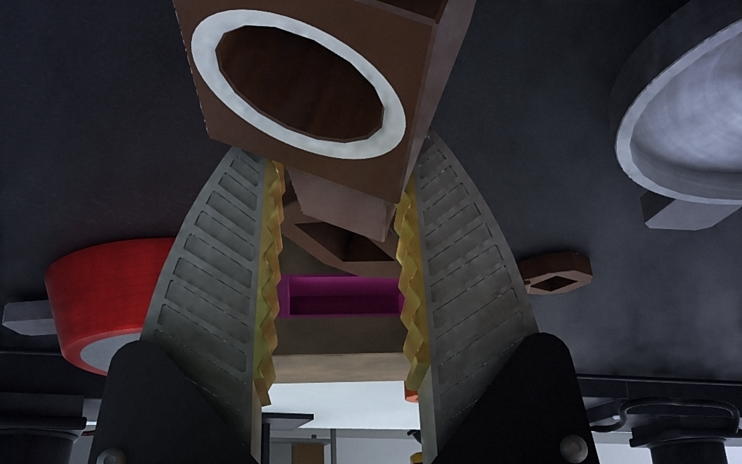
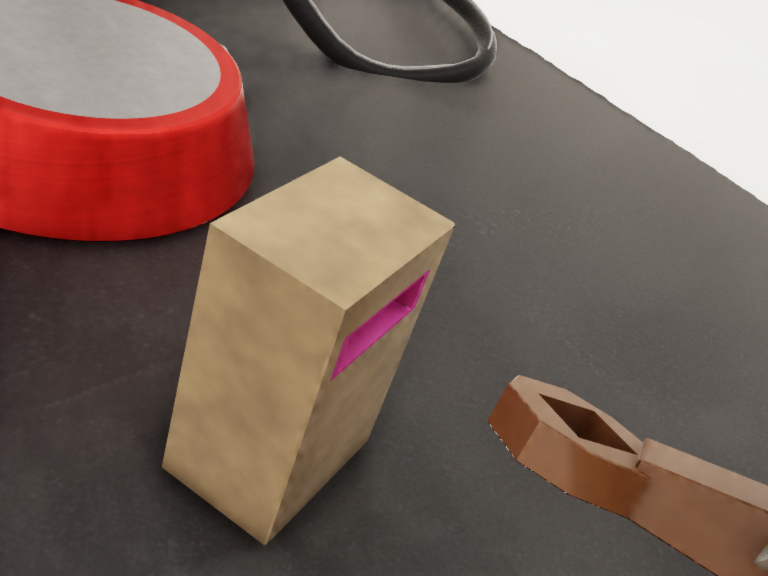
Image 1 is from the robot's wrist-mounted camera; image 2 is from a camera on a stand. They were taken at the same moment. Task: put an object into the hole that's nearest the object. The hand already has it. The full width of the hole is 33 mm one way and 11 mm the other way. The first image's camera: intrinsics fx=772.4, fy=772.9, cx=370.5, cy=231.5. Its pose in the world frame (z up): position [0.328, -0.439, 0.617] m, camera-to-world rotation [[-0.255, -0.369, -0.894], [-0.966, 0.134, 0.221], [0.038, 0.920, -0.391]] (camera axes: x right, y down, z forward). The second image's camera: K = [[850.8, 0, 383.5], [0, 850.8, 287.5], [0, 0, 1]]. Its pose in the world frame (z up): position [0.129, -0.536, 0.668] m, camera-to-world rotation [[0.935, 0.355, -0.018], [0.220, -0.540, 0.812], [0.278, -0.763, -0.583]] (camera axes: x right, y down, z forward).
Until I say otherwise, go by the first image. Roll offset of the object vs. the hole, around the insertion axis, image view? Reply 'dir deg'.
cw 22
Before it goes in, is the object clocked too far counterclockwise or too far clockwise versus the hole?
clockwise
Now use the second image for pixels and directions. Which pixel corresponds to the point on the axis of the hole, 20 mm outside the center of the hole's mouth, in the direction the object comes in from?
(456, 368)
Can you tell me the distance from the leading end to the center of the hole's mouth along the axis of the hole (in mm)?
31.9
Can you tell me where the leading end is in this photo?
(502, 397)
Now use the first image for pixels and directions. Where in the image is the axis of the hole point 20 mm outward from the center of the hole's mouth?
(349, 270)
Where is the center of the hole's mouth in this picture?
(346, 295)
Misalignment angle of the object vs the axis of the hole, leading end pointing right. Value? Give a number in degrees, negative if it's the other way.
0
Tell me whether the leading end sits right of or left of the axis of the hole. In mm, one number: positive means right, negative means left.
-0.5
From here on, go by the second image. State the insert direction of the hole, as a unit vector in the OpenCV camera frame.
[-0.82, -0.51, 0.28]
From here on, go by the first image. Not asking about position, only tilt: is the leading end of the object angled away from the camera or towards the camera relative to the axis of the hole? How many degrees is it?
0°
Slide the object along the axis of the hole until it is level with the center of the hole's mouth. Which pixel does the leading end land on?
(345, 294)
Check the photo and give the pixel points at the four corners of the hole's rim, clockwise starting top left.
(287, 277), (404, 275), (406, 312), (287, 314)
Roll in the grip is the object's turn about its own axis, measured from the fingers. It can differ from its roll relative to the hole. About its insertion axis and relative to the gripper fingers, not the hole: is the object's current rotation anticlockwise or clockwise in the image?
clockwise
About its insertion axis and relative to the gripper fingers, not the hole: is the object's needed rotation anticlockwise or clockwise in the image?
anticlockwise
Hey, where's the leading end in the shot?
(349, 252)
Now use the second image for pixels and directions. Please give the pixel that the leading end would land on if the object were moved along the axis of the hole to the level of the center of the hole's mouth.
(384, 321)
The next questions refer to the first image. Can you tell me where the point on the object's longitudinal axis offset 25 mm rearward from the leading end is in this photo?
(353, 209)
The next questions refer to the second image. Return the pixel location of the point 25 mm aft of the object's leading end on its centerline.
(604, 461)
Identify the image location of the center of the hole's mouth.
(383, 321)
